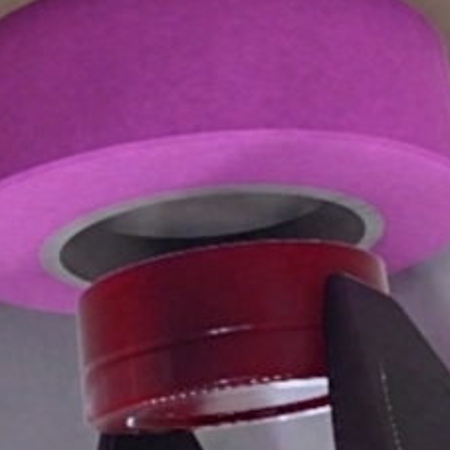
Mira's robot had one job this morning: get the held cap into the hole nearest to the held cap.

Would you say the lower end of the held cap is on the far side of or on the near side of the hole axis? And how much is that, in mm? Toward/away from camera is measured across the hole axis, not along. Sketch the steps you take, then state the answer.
Leading end at (232, 289), hole at (215, 250)
Gap along the axis ≈ 7.0 mm
Pushed straight in, it lands at (227, 243)
Its miss has a component of 4.9 px to the near side
Scale that way ≈ 2.05 px/mm
Offset = 4.9 / 2.05 = 2.4 mm
Answer: near side, 2.4 mm
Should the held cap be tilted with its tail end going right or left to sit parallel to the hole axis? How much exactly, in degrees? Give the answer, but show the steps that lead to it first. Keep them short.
Leading end at (232, 289)
10 mm back along its center line: (240, 358)
If it were straight, that would be at (238, 358)
The difference has a component of 1.4 px right
At about 7.1 px/mm, that's 1.4 / 7.1 = 0.2 mm
Its tail end leans asin(0.2 / 10) = 1° that way, so its leading end points left
Answer: left, 1 degree
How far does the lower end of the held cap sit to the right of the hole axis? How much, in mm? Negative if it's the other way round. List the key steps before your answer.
Leading end at (232, 289), hole at (215, 250)
Gap along the axis ≈ 7.0 mm
Pushed straight in, it lands at (227, 243)
Its miss has a component of 13.0 px right
Scale that way ≈ 6.65 px/mm
Offset = 13.0 / 6.65 = 2.0 mm
Answer: 2.0
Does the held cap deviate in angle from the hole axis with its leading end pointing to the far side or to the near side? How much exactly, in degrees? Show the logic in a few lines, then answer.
If it were straight, the held cap would be seen about 75° from end-on
It's seen about 76° from end-on
Its tail end leans 76 - 75 = 1° to the far side, so its leading end points to the near side
Answer: near side, 1 degree
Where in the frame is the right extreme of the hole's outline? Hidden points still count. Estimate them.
(364, 234)
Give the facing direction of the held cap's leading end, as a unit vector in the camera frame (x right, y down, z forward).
[-0.13, -0.90, 0.41]
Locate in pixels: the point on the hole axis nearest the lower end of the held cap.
(219, 295)
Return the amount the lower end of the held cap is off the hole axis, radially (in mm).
3.1 mm
